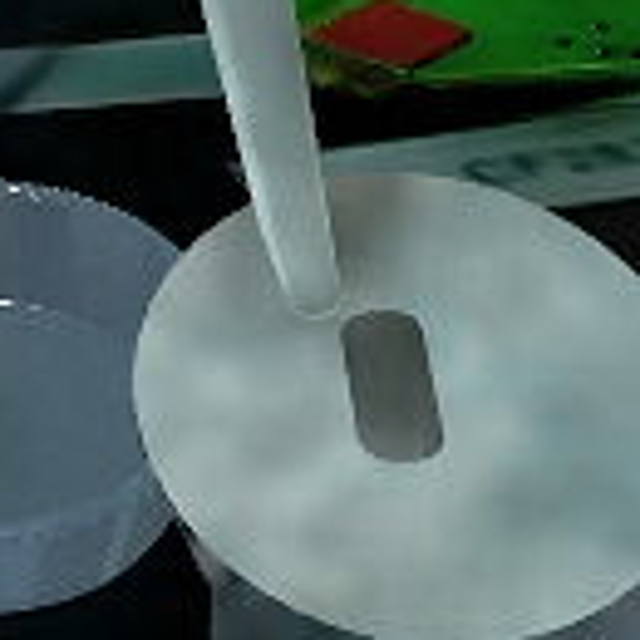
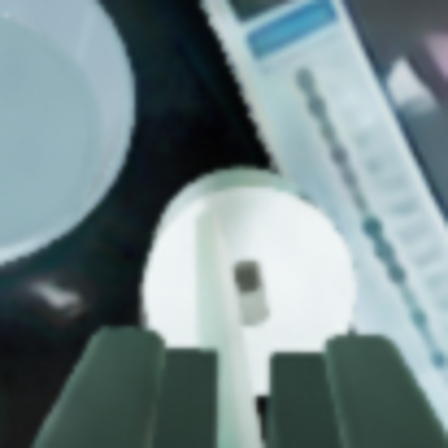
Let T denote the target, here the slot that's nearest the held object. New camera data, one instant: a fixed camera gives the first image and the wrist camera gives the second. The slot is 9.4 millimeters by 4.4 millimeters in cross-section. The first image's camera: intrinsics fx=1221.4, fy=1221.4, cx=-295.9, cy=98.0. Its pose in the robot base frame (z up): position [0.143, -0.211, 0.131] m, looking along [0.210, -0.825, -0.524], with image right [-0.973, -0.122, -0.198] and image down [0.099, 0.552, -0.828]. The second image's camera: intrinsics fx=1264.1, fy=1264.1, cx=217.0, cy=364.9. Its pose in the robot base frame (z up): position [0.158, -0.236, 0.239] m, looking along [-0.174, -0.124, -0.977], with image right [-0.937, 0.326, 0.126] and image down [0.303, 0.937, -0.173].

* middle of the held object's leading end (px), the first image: (300, 263)
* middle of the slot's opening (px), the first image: (390, 383)
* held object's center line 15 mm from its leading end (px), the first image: (275, 148)
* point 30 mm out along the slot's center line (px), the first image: (358, 101)
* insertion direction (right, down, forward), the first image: [0.44, 0.56, 0.70]
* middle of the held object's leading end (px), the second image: (212, 239)
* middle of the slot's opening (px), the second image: (250, 293)
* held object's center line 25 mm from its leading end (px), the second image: (216, 275)
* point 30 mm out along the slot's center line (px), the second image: (259, 334)
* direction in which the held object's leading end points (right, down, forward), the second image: [-0.02, -0.26, 0.97]
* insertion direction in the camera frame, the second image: [-0.01, -0.21, 0.98]
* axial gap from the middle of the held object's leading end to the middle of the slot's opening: 0.4 mm
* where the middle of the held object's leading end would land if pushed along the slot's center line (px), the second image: (212, 239)
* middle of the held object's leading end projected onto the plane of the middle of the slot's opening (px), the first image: (300, 266)
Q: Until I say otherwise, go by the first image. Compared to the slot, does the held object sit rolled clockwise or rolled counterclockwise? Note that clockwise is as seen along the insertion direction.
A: counterclockwise
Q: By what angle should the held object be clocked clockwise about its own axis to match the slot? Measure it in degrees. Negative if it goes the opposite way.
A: 12
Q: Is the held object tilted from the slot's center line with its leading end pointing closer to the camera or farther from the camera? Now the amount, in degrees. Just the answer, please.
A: 3° farther
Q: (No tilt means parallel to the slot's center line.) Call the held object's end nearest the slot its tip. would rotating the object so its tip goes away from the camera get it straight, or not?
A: no
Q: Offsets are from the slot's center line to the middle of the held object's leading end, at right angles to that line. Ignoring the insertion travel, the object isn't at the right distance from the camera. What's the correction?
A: Bring it closer to the camera.
